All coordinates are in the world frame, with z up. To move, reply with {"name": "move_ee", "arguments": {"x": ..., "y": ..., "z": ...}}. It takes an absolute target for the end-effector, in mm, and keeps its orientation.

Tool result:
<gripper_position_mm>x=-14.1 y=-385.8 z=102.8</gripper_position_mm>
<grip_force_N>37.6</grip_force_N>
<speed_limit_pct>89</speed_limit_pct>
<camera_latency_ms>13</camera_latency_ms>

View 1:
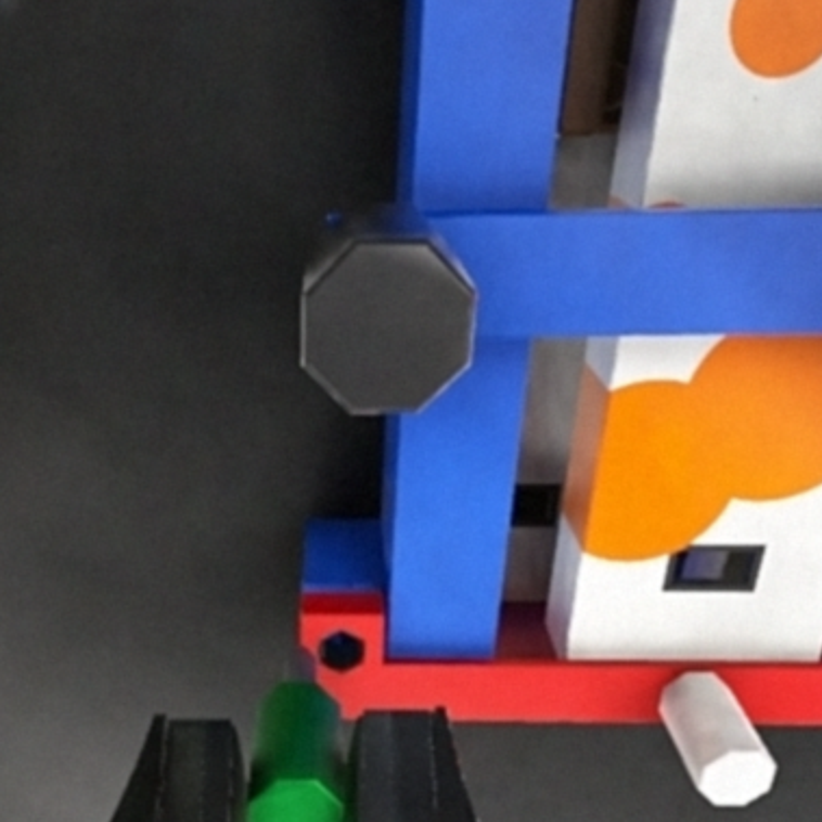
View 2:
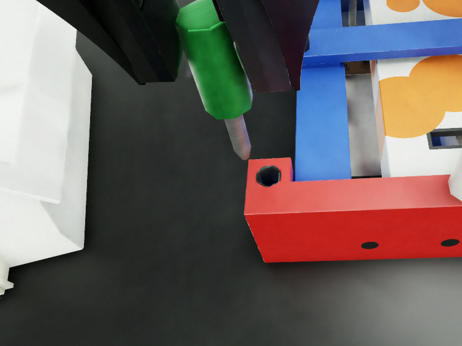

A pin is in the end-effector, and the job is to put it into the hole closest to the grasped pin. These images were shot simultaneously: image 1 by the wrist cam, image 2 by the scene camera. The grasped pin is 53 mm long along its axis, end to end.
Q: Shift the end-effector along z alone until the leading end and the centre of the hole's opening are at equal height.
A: {"name": "move_ee", "arguments": {"x": -14.1, "y": -385.8, "z": 96.3}}

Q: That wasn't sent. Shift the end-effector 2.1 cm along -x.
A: {"name": "move_ee", "arguments": {"x": -35.1, "y": -385.8, "z": 102.8}}
